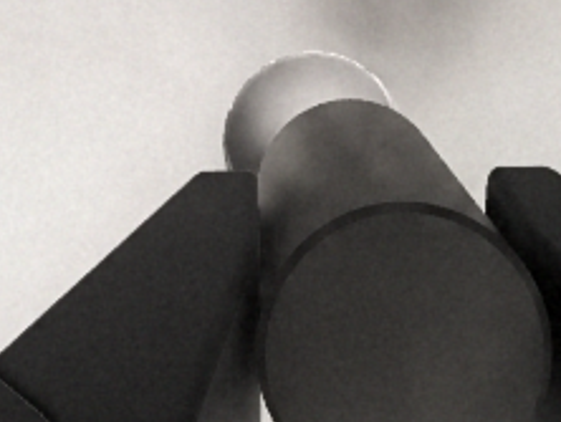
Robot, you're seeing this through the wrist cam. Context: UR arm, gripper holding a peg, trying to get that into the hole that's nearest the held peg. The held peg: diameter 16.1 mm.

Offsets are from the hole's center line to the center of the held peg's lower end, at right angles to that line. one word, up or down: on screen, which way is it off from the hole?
down
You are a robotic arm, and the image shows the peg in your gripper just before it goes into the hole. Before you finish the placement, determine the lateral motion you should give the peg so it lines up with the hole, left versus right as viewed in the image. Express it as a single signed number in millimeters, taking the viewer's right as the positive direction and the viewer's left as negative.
-2 mm
